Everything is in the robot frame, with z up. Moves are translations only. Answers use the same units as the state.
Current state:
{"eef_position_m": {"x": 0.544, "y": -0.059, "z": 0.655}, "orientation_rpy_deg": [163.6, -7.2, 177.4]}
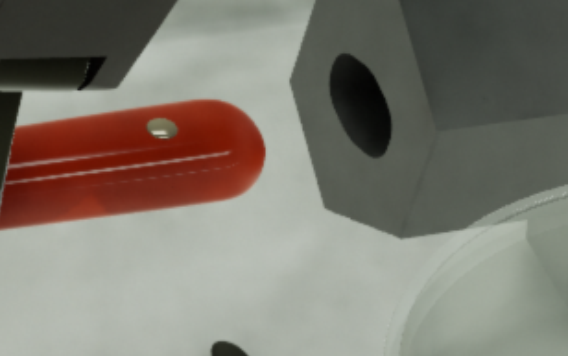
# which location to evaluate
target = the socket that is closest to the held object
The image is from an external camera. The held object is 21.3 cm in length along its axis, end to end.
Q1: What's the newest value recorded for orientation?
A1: [163.6, -7.2, 177.4]
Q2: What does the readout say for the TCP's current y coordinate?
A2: -0.059 m
